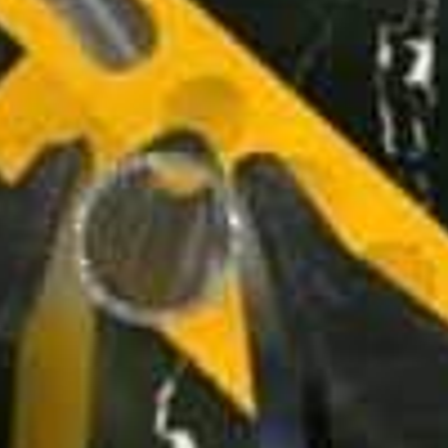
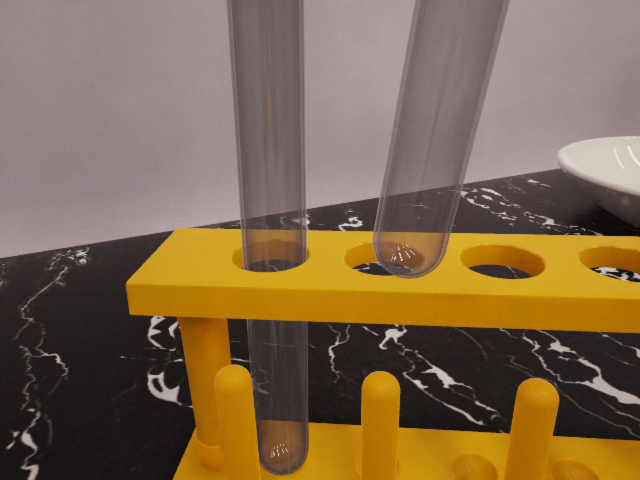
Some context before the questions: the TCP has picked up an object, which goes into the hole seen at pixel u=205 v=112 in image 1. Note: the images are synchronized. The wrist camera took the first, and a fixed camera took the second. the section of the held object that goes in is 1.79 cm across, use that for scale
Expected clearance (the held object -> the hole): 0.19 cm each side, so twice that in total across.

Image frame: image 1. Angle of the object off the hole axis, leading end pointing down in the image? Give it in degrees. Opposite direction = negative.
-8
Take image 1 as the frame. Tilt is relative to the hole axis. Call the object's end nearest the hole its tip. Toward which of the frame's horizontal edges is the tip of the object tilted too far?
Toward the top edge
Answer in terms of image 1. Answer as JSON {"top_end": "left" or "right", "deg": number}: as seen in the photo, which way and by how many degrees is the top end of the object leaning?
{"top_end": "right", "deg": 4}
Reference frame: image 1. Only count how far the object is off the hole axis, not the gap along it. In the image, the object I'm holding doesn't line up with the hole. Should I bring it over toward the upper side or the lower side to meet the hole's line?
upper
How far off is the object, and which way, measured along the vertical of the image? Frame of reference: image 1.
13.0 mm toward the bottom
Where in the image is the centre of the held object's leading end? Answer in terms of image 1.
[182, 161]
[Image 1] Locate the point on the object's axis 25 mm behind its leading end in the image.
[180, 166]
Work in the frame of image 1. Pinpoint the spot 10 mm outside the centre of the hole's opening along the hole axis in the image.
[203, 106]
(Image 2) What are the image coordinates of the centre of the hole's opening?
[383, 257]
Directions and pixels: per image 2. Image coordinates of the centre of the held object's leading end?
[402, 273]
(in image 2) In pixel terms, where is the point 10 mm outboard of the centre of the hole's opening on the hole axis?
[384, 223]
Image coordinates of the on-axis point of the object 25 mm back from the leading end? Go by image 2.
[422, 180]
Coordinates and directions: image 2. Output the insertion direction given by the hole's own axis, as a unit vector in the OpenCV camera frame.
[0.02, 0.92, 0.39]
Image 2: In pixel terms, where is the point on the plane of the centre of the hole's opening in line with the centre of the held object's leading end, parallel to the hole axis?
[402, 280]
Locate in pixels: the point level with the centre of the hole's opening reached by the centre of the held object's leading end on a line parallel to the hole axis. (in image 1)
[182, 162]
